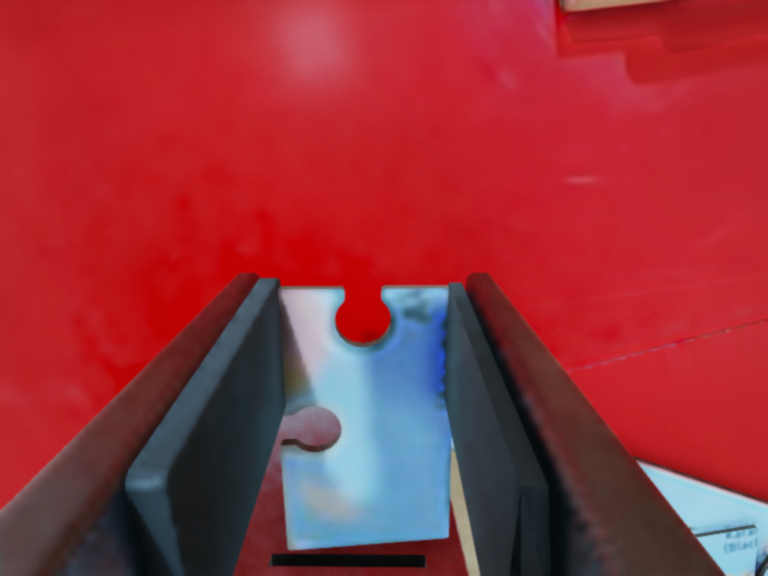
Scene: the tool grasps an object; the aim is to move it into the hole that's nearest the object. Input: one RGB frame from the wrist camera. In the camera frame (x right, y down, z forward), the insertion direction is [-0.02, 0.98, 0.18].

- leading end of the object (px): (367, 543)
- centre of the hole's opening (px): (348, 560)
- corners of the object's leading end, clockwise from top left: (288, 542), (443, 537), (445, 544), (287, 550)
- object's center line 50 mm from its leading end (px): (368, 287)
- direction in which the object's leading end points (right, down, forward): [-0.01, 0.95, 0.30]
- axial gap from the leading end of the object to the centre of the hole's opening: 8.6 mm
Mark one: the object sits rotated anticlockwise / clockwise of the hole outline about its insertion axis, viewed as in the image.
anticlockwise
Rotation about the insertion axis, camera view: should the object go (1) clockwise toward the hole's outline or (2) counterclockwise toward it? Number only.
1
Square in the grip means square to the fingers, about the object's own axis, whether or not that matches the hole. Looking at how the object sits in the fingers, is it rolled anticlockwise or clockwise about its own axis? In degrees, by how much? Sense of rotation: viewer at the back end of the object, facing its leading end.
anticlockwise, 3°
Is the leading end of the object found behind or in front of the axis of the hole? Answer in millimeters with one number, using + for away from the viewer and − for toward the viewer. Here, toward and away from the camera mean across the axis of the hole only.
-6.2
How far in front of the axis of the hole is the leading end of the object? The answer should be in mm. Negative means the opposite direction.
6.2
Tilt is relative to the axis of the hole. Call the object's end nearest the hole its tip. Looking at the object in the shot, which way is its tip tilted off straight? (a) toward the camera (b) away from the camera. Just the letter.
b
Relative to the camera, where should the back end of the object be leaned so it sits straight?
Away from the camera
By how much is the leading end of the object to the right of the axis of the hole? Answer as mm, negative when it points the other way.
3.7
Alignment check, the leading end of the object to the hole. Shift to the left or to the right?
left
